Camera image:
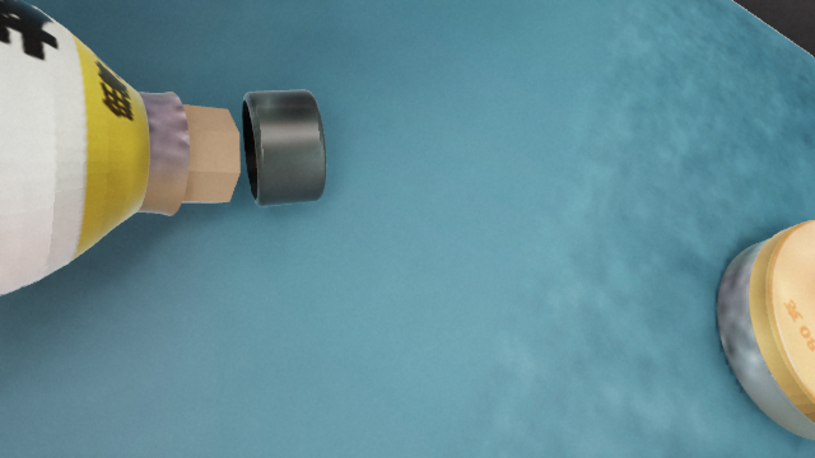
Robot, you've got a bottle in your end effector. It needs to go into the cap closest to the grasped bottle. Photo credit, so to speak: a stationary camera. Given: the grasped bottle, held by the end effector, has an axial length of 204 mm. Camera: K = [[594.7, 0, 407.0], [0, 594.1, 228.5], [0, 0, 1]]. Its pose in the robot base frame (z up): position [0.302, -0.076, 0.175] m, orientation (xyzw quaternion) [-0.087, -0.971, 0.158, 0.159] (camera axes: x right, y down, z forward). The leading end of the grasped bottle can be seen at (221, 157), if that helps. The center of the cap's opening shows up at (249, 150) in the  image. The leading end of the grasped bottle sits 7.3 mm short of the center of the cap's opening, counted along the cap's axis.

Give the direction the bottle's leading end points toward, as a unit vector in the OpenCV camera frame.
[0.78, -0.02, 0.63]
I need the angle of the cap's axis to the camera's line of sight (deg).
84 deg
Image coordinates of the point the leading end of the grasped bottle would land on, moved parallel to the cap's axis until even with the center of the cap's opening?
(251, 155)
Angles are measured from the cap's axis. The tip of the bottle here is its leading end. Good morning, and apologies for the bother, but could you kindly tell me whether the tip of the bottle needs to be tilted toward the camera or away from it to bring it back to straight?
Toward
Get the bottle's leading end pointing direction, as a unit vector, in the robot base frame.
[-0.94, -0.03, -0.34]
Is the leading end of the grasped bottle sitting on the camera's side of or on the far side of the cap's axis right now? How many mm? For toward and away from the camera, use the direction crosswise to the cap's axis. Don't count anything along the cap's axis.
Hard to tell from this view: somewhere between 13.0 mm to the camera's side and 0.0 mm. A closer look or another angle would help.
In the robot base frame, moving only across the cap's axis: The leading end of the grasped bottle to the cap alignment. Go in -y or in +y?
-y
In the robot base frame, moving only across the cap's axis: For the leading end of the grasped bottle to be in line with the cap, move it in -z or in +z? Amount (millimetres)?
-z, 1.6 mm
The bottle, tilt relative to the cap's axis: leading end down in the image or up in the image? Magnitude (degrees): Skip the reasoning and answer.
Down, 7 deg
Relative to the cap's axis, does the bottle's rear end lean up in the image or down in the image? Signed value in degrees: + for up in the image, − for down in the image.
7
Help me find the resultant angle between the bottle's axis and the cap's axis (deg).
20 deg
